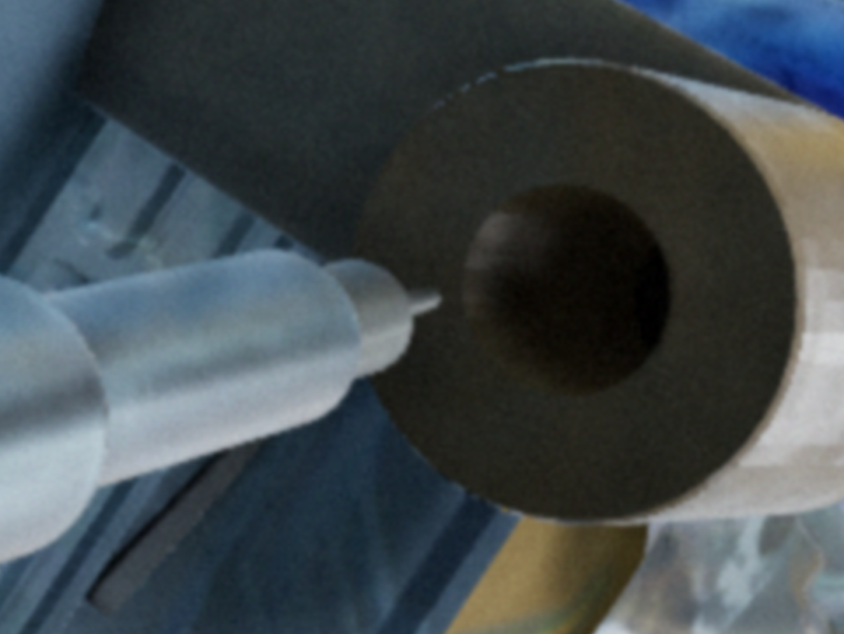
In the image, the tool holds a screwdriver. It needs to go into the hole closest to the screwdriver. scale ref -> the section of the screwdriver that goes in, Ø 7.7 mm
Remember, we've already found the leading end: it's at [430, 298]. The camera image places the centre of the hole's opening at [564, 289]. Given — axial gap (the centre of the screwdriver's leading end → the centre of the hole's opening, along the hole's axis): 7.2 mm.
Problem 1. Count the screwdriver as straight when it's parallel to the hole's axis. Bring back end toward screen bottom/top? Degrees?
Toward screen top, 6.9°
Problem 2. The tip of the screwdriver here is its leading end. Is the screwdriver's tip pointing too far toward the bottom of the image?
No
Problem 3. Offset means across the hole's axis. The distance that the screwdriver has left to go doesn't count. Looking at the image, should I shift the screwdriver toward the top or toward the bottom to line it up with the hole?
Shift it toward the top of the image.
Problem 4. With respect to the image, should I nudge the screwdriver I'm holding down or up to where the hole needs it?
up
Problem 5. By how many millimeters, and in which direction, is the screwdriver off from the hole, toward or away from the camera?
3.9 mm away from the camera
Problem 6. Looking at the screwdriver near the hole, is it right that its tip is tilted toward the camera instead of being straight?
No
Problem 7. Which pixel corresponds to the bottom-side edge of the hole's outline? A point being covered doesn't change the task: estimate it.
[559, 396]
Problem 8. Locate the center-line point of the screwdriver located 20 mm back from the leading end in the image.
[263, 341]
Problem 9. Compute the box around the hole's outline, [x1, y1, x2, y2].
[462, 183, 670, 396]
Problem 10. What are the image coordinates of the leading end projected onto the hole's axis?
[509, 285]
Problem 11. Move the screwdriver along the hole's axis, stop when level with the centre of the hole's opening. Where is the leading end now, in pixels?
[487, 302]
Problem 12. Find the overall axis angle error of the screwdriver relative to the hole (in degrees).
7.1
